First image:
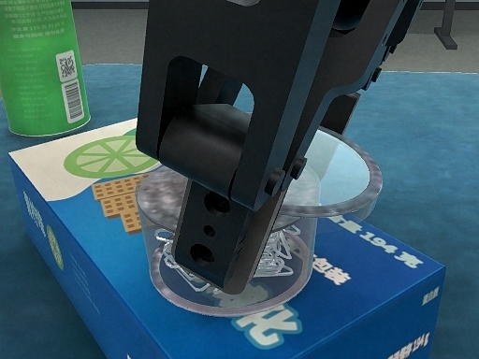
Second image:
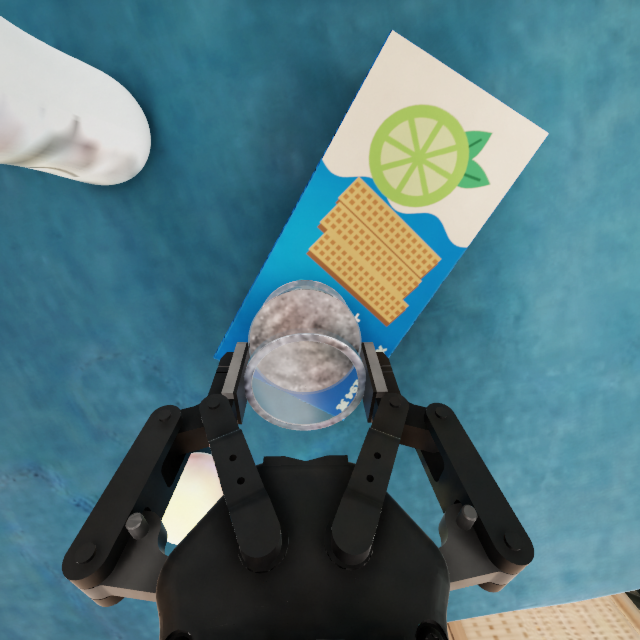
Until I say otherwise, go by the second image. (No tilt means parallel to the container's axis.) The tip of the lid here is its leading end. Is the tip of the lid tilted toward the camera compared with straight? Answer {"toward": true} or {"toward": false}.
{"toward": true}
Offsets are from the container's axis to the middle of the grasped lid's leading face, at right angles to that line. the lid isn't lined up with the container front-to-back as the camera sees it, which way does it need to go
forward, toward the camera
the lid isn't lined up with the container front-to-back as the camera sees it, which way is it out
back, away from the camera
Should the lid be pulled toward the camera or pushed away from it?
pulled
